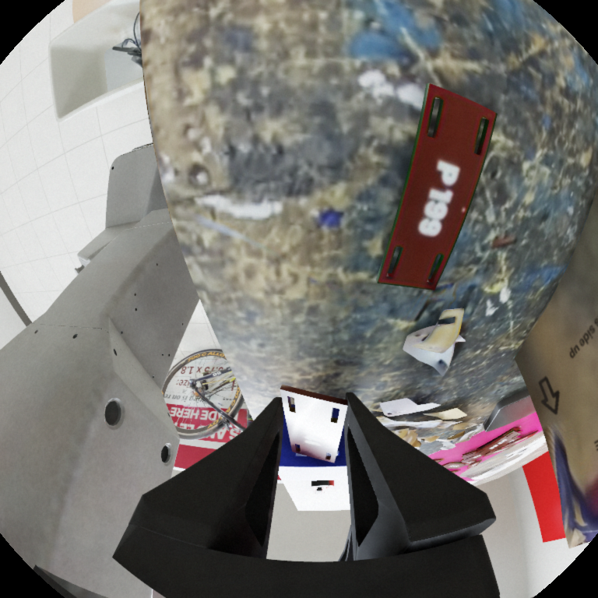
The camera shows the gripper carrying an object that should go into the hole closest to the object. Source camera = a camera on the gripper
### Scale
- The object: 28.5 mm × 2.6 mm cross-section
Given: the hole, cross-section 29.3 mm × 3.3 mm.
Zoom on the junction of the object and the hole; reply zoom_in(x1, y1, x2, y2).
zoom_in(280, 360, 400, 480)
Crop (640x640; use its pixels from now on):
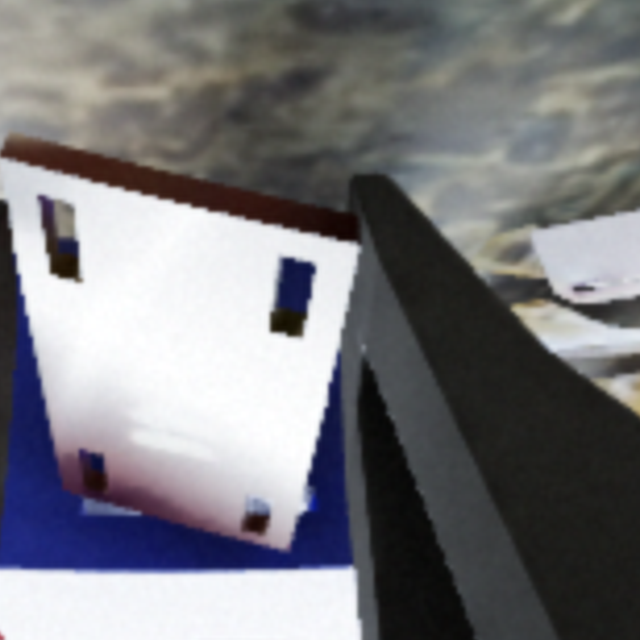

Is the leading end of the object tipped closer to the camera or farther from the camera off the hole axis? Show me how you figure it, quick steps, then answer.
Leading end at (177, 513)
50 mm back along its center line: (178, 351)
If it were straight, that would be at (184, 373)
The difference has a component of 22.0 px farther from the camera
At about 9.71 px/mm, that's 22.0 / 9.71 = 2.3 mm
Its rear end leans asin(2.3 / 50) = 3° that way, so its leading end points closer to the camera
Answer: closer

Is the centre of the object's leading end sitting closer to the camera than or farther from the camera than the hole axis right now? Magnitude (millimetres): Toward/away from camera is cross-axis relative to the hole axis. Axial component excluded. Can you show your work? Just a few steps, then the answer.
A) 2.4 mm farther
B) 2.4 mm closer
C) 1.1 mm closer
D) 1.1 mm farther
Leading end at (177, 513), hole at (199, 502)
Gap along the axis ≈ 2.6 mm
Pushed straight in, it lands at (177, 518)
Its miss has a component of 17.6 px closer to the camera
Scale that way ≈ 7.33 px/mm
Offset = 17.6 / 7.33 = 2.4 mm
Answer: B

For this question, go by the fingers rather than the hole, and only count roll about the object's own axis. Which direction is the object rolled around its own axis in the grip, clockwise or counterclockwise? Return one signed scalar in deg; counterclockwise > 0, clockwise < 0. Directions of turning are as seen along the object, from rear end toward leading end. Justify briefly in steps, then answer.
Across its leading end, its midline runs from (67, 482) to (290, 541)
Square in the fingers, that would run from (61, 510) to (294, 512)
So it's rolled about 16° clockwise
Answer: -16

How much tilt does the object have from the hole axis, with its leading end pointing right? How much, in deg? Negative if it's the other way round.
1

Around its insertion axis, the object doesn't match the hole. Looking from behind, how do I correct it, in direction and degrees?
Counter-clockwise by 17°

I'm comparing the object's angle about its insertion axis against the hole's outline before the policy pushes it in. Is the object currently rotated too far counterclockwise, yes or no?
No.
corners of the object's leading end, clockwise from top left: (71, 473), (293, 532), (287, 550), (64, 490)
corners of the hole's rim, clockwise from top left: (82, 489), (315, 486), (317, 511), (81, 513)
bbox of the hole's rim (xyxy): [81, 486, 317, 513]
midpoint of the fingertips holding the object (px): (177, 244)
